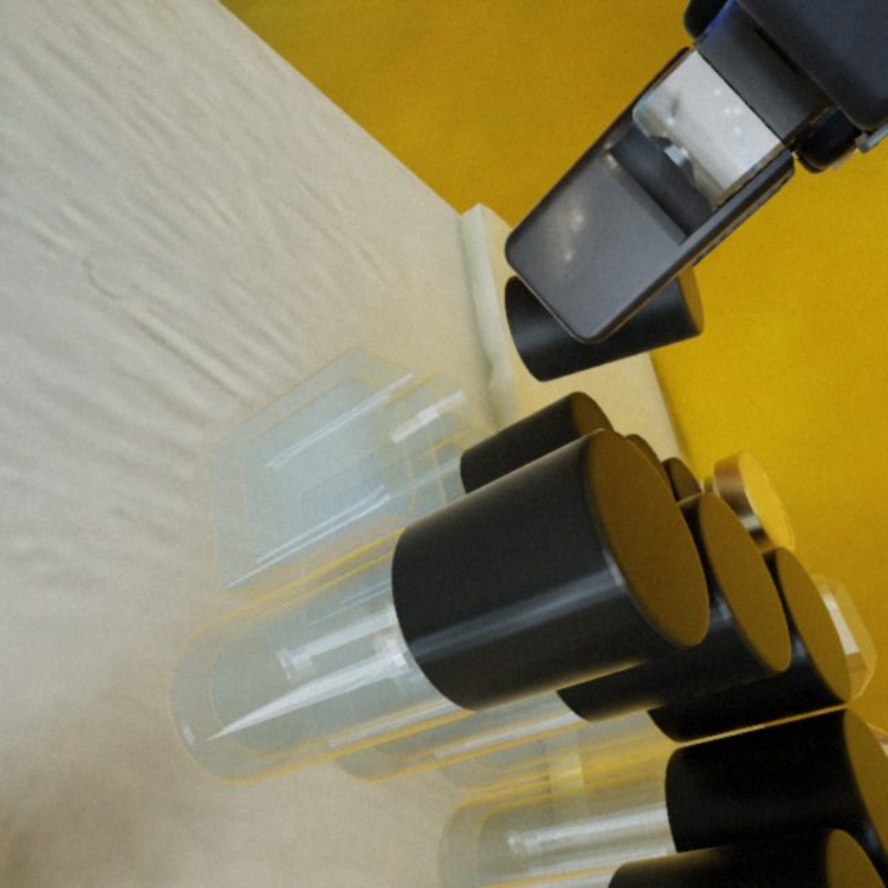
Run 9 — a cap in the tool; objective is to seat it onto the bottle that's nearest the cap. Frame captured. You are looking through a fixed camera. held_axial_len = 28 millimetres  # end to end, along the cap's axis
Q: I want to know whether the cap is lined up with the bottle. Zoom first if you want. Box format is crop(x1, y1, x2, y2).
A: crop(300, 130, 770, 600)
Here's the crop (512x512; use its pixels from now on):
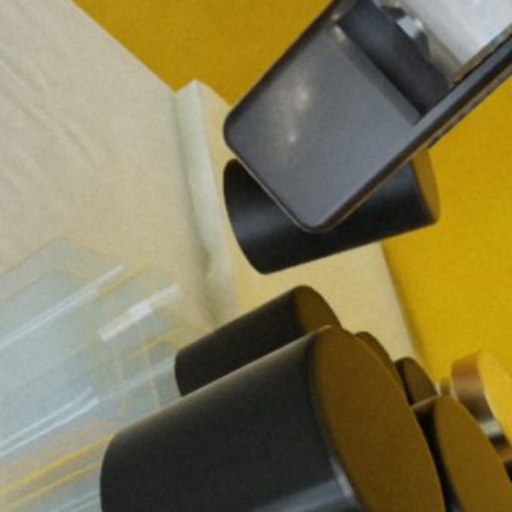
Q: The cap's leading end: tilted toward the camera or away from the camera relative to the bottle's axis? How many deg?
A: toward, 1 degree
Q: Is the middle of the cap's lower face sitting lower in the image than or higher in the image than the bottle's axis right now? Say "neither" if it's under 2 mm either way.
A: higher
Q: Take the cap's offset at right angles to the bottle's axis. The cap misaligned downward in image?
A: No
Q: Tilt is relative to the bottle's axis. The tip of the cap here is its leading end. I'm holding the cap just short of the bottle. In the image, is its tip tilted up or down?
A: Up
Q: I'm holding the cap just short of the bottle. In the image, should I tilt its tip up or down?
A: Down
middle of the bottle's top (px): (165, 296)
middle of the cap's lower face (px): (250, 217)
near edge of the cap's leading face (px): (231, 227)
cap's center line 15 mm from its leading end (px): (339, 186)
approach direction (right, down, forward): [-0.75, 0.41, 0.51]
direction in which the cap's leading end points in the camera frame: [-0.85, 0.24, 0.47]
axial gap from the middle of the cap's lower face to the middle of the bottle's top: 0.020 m
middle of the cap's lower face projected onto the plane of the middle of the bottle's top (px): (155, 274)
